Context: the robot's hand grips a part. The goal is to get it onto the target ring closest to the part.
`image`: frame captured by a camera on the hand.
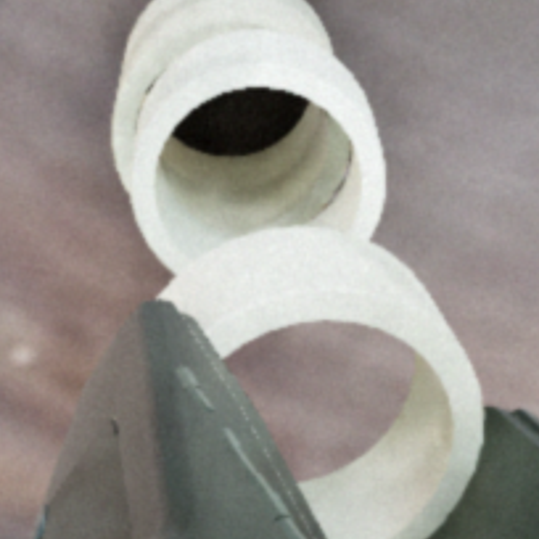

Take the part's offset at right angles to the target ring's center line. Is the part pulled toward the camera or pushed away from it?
pushed
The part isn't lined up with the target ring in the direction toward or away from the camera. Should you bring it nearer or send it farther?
Nearer
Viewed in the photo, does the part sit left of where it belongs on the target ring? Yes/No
No
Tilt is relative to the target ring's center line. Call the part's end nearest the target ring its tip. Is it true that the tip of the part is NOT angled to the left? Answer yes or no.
no
